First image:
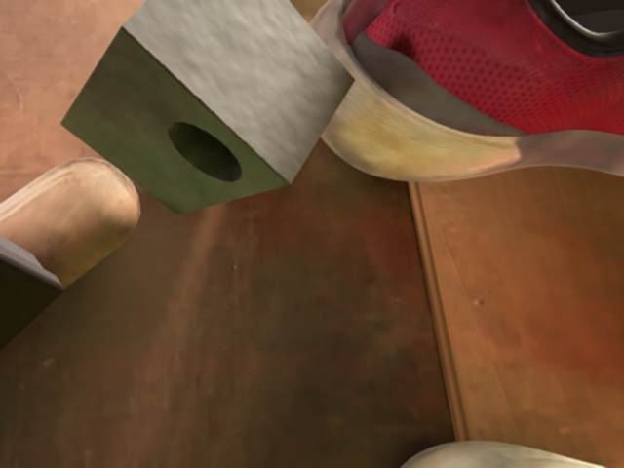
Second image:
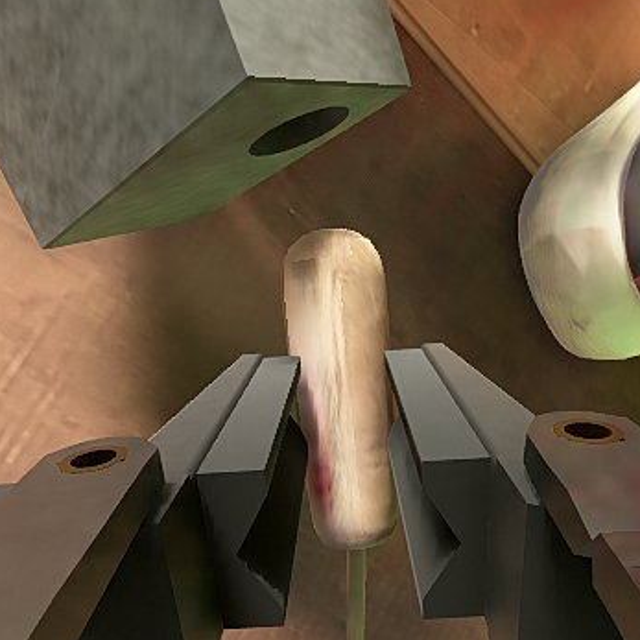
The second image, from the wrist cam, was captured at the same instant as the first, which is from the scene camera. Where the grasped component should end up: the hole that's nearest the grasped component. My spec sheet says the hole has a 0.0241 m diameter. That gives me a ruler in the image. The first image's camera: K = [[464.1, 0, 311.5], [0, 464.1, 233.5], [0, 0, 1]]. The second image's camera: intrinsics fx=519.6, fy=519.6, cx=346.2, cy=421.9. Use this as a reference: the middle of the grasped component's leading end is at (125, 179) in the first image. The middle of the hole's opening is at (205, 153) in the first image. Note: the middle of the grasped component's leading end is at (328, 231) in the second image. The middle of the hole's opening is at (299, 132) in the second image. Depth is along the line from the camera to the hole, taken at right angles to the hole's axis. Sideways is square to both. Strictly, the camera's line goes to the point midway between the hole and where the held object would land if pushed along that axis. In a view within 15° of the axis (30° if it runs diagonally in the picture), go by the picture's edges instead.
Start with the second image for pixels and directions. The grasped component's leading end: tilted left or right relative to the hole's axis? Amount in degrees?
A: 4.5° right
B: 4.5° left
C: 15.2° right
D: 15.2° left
C

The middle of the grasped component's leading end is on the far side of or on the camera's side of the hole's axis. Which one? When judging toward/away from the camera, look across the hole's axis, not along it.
Camera's side

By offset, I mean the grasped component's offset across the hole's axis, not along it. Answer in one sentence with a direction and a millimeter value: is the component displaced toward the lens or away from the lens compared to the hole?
It is displaced 15.3 mm toward the lens.

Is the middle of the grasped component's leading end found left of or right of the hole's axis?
Left

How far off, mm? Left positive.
1.3 mm

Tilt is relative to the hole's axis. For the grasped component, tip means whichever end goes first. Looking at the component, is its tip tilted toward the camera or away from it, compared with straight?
away

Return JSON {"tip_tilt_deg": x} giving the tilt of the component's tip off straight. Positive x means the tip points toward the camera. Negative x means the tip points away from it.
{"tip_tilt_deg": -4.7}

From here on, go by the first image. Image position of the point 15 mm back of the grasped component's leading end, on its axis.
(71, 219)

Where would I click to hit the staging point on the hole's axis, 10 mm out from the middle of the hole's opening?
(185, 180)

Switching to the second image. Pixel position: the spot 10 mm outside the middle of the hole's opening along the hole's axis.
(315, 178)

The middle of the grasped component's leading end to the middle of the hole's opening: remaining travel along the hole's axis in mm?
22.6 mm

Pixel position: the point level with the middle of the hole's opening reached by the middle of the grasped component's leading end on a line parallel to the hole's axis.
(286, 116)

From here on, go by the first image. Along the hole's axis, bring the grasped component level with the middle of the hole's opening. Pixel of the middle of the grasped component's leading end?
(178, 113)
